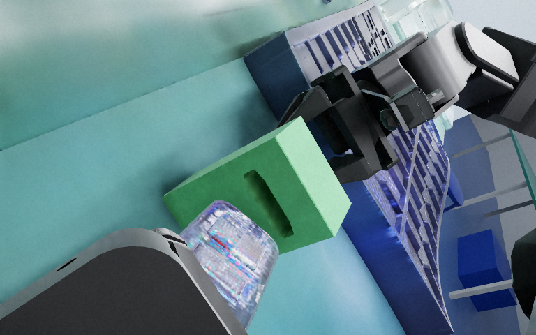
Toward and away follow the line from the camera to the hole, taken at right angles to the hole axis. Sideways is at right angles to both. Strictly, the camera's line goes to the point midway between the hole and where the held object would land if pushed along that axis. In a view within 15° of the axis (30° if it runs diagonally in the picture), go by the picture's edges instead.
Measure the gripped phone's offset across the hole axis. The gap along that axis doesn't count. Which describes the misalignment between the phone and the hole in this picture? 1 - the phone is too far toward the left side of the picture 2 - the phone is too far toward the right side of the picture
1
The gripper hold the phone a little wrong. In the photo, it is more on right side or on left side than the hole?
Left side
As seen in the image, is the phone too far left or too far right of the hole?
Too far left
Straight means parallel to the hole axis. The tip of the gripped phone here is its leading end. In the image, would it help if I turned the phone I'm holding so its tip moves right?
Yes
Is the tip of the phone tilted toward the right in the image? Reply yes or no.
no
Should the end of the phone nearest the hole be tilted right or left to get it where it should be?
right
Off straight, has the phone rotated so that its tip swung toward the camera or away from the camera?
Away from the camera
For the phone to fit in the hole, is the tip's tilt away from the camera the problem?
Yes
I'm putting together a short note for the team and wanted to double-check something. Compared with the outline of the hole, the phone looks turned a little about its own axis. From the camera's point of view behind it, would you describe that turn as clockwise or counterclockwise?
Counterclockwise
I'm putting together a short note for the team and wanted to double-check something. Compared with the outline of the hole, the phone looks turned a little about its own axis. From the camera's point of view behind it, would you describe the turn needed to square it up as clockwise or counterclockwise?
Clockwise
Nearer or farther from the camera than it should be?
farther
